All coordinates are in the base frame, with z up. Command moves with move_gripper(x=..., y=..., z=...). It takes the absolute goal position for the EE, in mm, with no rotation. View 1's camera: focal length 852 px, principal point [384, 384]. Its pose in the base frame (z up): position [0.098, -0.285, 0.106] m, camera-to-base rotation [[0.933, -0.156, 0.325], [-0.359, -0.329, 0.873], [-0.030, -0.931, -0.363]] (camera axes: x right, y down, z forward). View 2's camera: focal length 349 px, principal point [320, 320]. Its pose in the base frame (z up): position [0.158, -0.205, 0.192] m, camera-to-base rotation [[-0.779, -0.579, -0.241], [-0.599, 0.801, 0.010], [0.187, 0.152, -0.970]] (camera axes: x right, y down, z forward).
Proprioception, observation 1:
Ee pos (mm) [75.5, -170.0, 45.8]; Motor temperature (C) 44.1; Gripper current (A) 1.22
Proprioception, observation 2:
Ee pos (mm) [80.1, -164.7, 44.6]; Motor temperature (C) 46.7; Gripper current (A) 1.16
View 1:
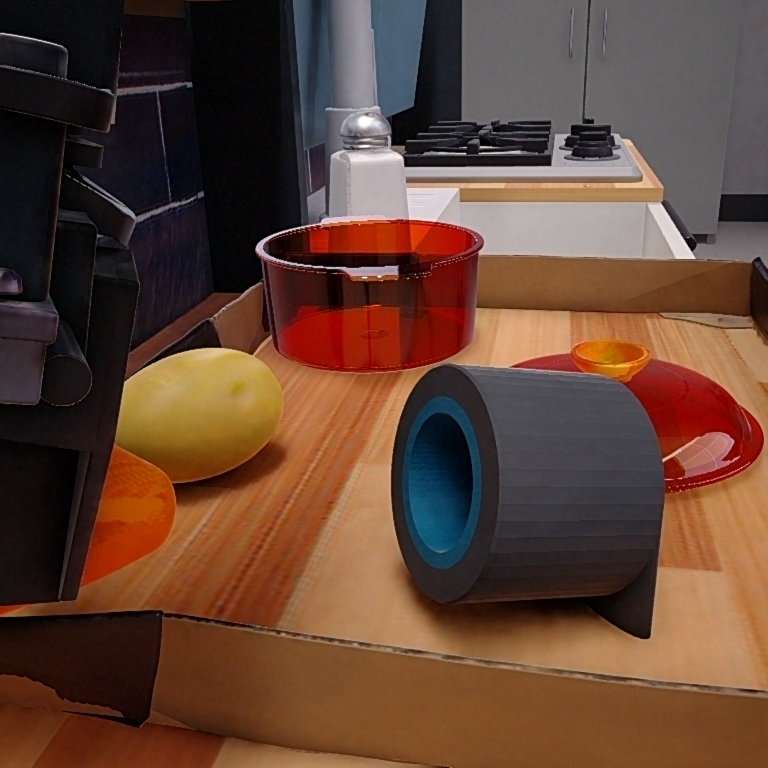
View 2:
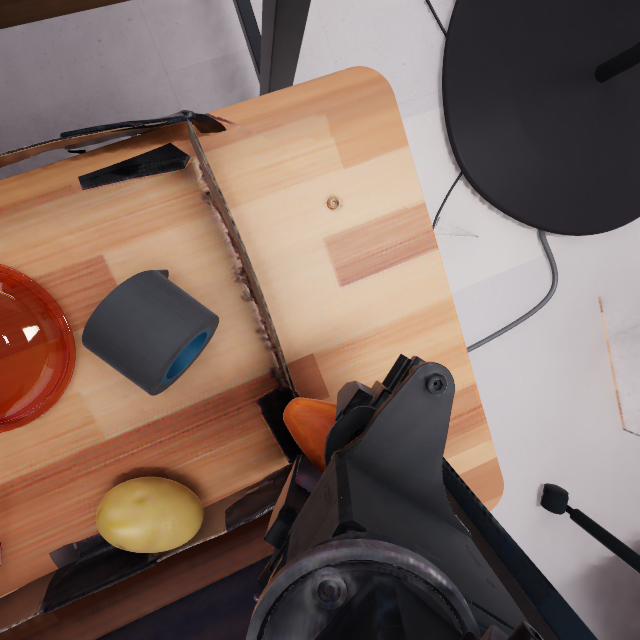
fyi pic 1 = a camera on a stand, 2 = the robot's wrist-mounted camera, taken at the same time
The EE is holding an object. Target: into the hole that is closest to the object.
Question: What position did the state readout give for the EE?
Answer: [80.1, -164.7, 44.6]
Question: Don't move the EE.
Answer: move_gripper(x=80.1, y=-164.7, z=44.6)
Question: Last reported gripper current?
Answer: 1.16 A
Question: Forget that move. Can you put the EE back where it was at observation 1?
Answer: move_gripper(x=75.5, y=-170.0, z=45.8)
